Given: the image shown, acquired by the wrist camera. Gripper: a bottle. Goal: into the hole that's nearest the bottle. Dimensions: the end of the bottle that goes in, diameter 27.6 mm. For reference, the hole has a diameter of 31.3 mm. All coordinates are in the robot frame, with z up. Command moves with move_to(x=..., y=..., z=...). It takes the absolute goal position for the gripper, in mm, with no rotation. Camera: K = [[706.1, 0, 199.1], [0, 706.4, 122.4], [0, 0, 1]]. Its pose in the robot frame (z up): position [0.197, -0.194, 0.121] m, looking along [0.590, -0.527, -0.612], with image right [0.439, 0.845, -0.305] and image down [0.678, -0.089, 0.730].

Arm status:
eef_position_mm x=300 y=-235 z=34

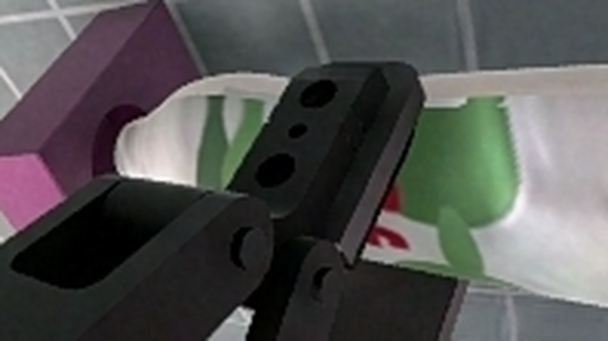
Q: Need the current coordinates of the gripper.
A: x=300 y=-235 z=34
